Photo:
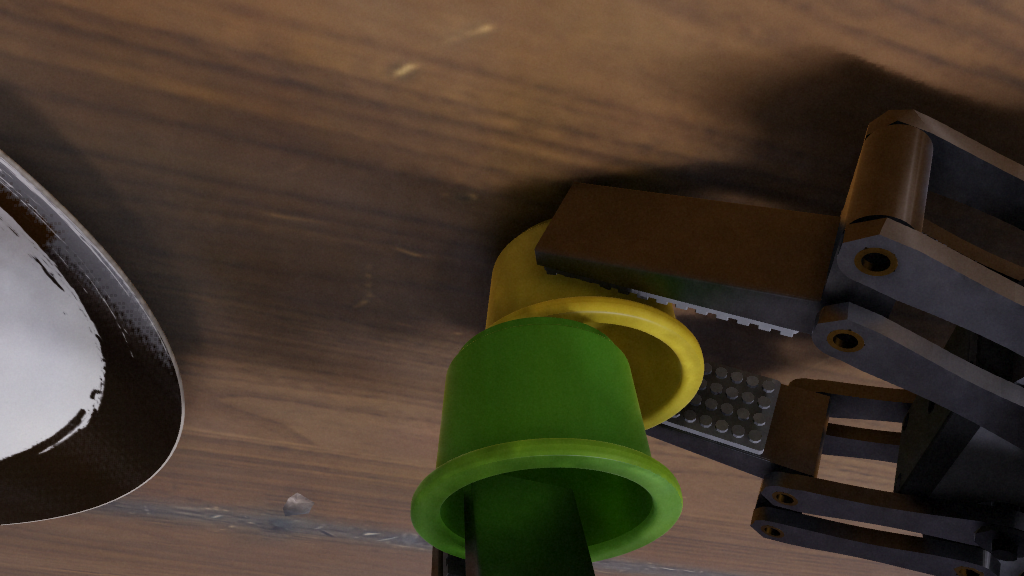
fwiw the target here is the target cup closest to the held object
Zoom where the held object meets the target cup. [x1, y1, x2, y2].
[220, 6, 790, 576]
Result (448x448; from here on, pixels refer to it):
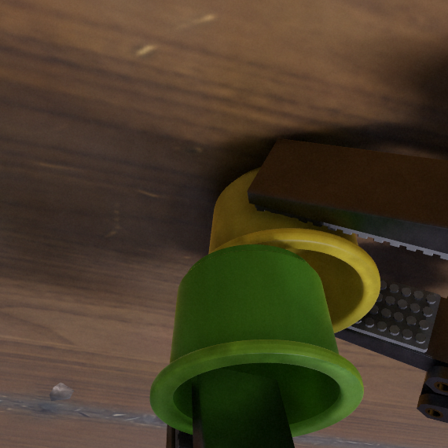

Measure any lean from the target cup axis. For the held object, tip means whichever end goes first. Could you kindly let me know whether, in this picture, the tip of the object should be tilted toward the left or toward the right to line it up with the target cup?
The tip should be tilted toward the right.

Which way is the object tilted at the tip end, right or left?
Left

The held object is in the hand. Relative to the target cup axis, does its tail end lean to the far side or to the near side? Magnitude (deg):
0°

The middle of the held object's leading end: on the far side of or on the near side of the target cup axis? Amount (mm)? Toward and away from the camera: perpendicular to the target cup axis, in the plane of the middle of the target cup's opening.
10 mm to the near side

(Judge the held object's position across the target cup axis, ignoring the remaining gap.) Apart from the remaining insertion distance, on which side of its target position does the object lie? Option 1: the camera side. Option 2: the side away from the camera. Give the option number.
1
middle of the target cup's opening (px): (285, 297)
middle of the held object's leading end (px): (249, 284)
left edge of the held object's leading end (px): (184, 289)
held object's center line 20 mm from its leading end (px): (253, 349)
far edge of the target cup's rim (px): (285, 336)
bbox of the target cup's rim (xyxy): [208, 250, 362, 336]
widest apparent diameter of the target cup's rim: 155 px
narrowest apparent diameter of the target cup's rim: 85 px
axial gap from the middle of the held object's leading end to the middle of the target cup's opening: 2 mm
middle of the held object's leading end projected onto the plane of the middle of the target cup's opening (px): (249, 279)
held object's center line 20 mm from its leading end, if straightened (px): (250, 349)
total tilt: 2°
